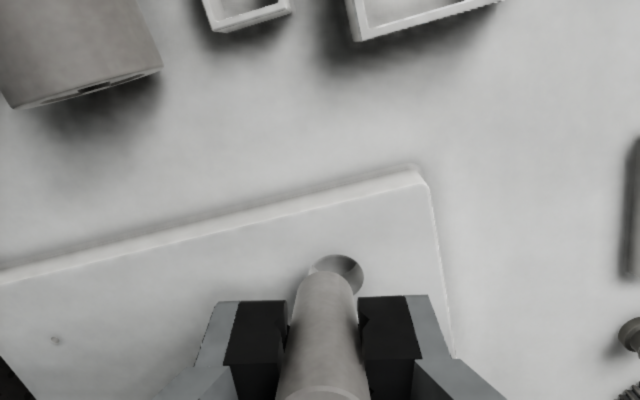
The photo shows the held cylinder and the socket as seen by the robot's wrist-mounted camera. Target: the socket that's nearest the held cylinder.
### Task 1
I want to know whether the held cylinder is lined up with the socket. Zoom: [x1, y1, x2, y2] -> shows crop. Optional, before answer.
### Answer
[210, 170, 440, 400]
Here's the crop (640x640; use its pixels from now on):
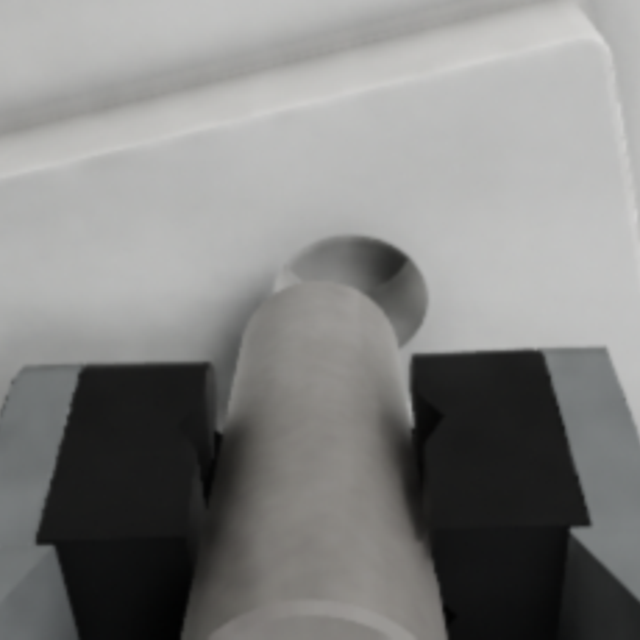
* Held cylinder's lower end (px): (319,354)
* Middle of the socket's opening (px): (349,302)
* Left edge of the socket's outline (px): (272,305)
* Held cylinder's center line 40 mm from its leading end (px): (314,623)
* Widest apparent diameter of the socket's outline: 154 px
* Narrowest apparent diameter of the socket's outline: 126 px
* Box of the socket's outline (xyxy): [273, 237, 426, 363]
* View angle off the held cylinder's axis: 24°
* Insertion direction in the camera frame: [0.01, -0.40, 0.92]
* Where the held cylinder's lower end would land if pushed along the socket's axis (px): (318,302)
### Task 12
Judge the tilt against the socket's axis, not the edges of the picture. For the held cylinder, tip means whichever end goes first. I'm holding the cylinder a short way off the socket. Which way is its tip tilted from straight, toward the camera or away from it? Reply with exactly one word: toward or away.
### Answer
away
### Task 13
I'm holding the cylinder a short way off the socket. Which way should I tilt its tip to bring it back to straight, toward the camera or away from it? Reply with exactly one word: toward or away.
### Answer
toward
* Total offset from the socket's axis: 3 mm
